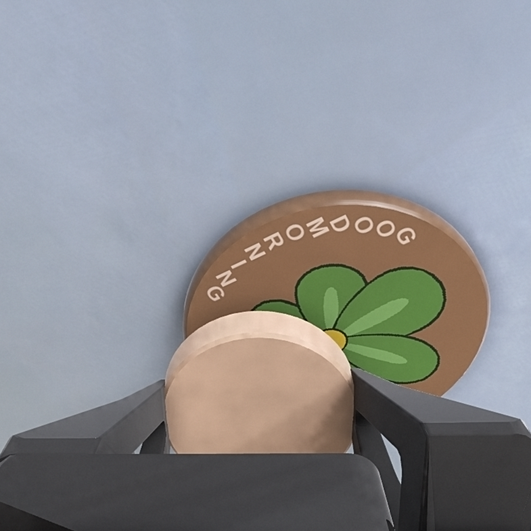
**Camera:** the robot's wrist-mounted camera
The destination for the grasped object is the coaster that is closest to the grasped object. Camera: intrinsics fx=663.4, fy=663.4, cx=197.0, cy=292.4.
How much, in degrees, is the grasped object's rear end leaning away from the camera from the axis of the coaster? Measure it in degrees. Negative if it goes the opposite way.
-8
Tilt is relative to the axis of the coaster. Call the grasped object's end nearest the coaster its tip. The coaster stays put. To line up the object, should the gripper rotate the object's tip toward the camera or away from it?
Rotate the tip 8° toward the camera.
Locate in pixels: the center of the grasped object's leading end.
(258, 389)
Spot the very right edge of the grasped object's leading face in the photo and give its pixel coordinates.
(353, 380)
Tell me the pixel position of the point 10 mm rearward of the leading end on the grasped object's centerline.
(258, 410)
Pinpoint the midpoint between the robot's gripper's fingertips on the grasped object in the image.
(258, 393)
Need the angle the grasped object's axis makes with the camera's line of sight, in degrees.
36°
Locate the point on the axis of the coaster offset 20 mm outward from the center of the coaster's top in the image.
(341, 378)
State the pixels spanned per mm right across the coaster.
3.1
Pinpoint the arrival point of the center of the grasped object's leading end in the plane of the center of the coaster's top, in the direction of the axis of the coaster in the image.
(256, 346)
